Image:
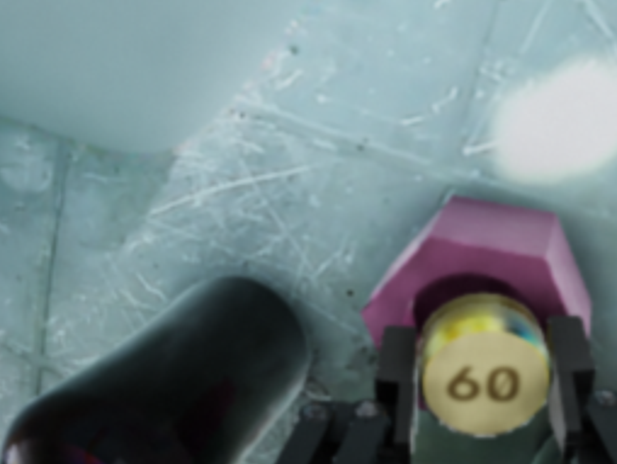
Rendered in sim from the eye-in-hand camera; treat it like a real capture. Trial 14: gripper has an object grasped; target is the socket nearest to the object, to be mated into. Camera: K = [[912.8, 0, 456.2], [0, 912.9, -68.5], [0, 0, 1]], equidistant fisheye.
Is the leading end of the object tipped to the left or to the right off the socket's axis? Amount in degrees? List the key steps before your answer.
Leading end at (481, 348)
10 mm back along its center line: (483, 368)
If it were straight, that would be at (474, 368)
The difference has a component of 7.8 px to the right
At about 4.64 px/mm, that's 7.8 / 4.64 = 1.7 mm
Its tail end leans asin(1.7 / 10) = 10° that way, so its leading end points to the left
=> 10° left
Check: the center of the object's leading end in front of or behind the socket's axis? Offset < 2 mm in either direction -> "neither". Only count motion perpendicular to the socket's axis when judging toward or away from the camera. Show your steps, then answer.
Leading end at (481, 348), socket at (471, 337)
Gap along the axis ≈ 5.5 mm
Pushed straight in, it lands at (485, 337)
Its miss has a component of 3.7 px toward the viewer
Scale that way ≈ 3.74 px/mm
Offset = 3.7 / 3.74 = 1.0 mm
=> neither
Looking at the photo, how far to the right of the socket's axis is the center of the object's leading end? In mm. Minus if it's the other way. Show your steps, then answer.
Leading end at (481, 348), socket at (471, 337)
Gap along the axis ≈ 5.5 mm
Pushed straight in, it lands at (485, 337)
Its miss has a component of 12.9 px to the right
Scale that way ≈ 4.32 px/mm
Offset = 12.9 / 4.32 = 3.0 mm
=> 3.0
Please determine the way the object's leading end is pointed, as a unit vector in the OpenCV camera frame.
[-0.01, -0.01, 1.00]
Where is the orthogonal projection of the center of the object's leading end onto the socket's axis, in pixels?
(467, 347)
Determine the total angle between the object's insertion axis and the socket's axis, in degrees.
10
